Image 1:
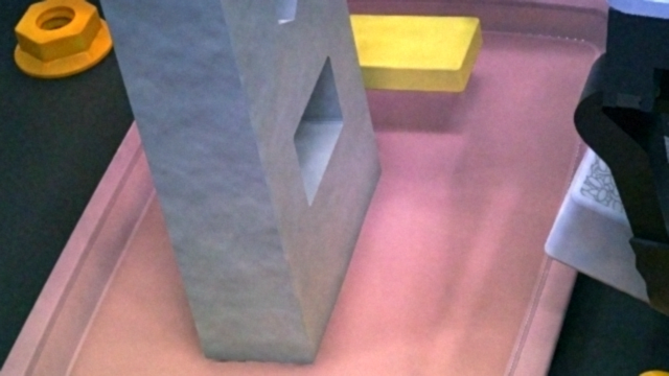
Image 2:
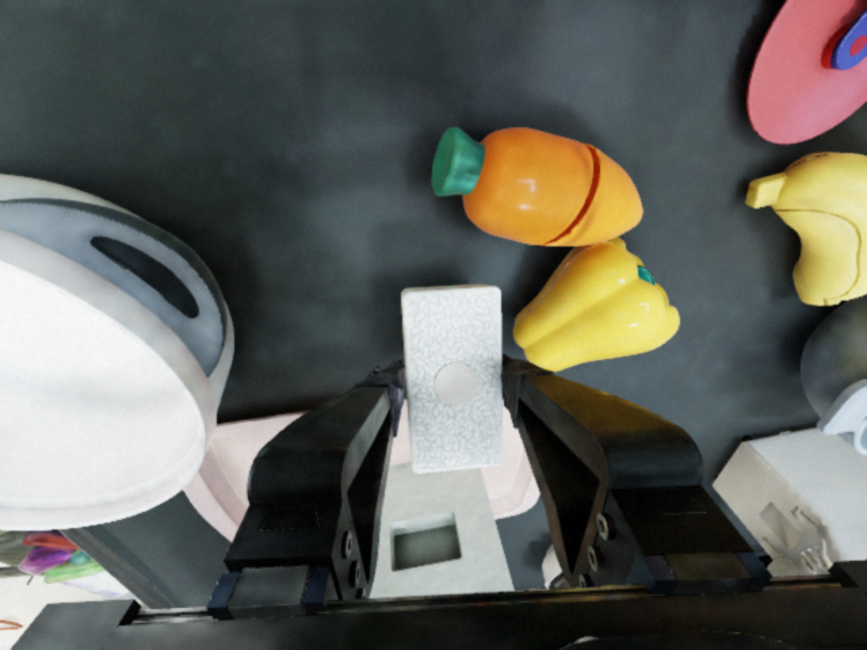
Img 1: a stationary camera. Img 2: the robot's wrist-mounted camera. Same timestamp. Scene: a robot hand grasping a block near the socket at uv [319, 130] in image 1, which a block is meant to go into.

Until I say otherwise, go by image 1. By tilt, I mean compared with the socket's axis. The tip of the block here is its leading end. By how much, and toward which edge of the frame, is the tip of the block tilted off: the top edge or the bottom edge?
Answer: 23° toward the top edge
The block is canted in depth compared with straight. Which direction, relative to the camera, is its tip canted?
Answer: Toward the camera
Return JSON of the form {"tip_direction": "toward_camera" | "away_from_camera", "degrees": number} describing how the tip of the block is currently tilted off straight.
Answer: {"tip_direction": "toward_camera", "degrees": 14}
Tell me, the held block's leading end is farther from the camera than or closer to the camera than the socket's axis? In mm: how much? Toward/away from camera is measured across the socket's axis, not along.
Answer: Closer, 14.7 mm
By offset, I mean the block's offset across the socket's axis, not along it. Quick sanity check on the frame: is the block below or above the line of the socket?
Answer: Below
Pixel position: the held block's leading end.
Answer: (573, 181)
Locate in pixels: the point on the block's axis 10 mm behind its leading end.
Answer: (609, 197)
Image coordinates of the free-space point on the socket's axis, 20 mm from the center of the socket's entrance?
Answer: (390, 131)
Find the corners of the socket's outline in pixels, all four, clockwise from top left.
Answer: (328, 53), (343, 123), (309, 208), (292, 137)
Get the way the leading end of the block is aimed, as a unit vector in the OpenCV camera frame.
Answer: [-0.91, -0.41, 0.06]
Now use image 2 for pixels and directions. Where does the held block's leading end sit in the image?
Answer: (453, 455)
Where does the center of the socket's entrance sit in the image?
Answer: (424, 539)
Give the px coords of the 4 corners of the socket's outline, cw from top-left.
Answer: (389, 523), (454, 511), (462, 558), (391, 572)
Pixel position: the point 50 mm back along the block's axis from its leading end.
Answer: (448, 340)
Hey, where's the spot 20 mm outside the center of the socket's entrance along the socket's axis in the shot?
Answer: (421, 522)
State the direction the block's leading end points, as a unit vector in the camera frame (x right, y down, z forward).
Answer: [0.05, 0.99, 0.16]
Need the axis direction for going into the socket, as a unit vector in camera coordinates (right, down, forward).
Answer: [0.07, 0.81, 0.59]
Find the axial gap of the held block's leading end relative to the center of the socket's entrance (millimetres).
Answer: 72.5 mm
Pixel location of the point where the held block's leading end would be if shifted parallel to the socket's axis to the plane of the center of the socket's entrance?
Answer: (458, 533)
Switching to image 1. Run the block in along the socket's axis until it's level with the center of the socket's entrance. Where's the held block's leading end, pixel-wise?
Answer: (301, 174)
